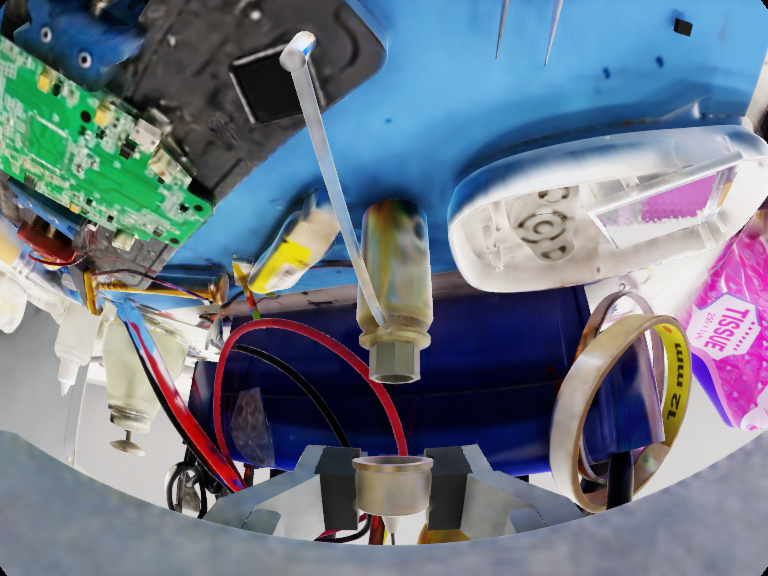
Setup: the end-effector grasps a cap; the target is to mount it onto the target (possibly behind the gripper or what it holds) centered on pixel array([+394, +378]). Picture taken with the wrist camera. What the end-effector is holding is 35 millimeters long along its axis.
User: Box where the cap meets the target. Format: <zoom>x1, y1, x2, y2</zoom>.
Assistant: <zoom>240, 266, 550, 576</zoom>
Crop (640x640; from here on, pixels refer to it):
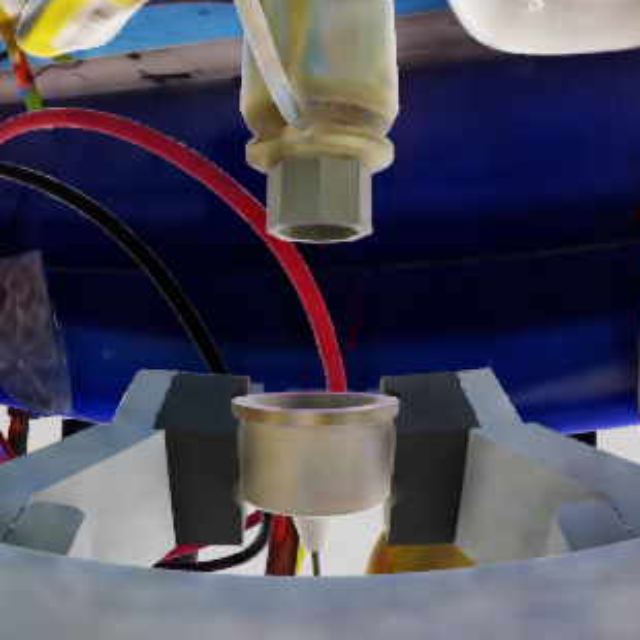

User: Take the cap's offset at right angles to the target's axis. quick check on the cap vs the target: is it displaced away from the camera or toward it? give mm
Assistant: toward the camera, 3.8 mm

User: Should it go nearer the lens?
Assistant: No

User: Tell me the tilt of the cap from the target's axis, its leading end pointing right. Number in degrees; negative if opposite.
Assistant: -1

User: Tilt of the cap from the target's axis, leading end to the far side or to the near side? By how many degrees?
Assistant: 5° to the near side

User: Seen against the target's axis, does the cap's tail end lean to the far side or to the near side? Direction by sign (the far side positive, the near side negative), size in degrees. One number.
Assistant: +5
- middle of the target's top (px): (319, 233)
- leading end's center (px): (315, 400)
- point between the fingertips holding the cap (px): (314, 414)
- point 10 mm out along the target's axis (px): (318, 308)
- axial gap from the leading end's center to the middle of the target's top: 21.8 mm
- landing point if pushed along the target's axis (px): (317, 226)
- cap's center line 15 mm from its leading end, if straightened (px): (313, 520)
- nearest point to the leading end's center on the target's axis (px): (317, 399)
